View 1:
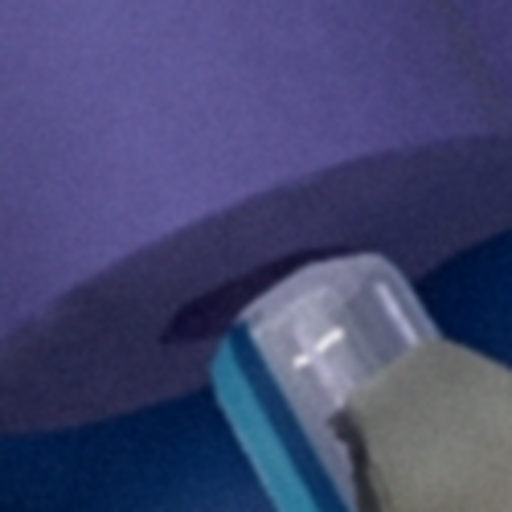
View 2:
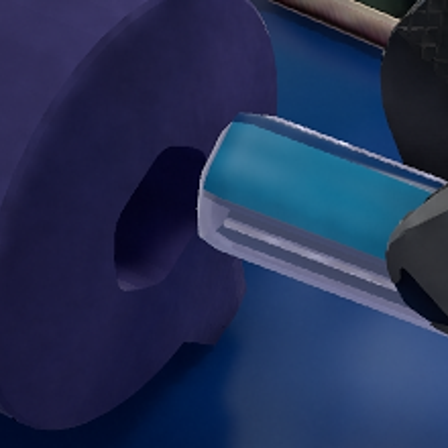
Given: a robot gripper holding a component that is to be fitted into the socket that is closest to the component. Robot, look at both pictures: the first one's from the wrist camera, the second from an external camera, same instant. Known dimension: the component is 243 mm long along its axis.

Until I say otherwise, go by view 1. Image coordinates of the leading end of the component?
(287, 296)

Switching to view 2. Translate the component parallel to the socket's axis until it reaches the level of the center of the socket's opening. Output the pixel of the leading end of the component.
(195, 162)

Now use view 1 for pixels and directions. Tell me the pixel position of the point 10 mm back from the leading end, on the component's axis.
(334, 375)

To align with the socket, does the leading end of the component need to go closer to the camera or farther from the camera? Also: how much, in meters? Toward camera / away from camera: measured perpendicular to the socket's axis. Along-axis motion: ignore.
farther, 0.010 m

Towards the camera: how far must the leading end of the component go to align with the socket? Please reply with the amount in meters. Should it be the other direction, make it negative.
-0.010

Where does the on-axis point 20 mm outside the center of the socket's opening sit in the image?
(325, 464)

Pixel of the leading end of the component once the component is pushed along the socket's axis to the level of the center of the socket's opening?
(275, 264)

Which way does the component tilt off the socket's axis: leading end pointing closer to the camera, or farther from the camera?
farther

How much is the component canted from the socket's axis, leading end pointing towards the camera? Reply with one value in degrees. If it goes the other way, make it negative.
-3

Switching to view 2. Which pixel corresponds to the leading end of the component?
(216, 171)

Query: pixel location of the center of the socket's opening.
(163, 219)

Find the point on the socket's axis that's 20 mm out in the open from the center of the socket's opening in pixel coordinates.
(278, 271)

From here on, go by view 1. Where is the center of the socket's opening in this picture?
(259, 295)

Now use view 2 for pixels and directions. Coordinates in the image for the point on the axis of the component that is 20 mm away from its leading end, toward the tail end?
(337, 216)

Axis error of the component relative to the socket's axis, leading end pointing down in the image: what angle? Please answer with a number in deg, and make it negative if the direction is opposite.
3
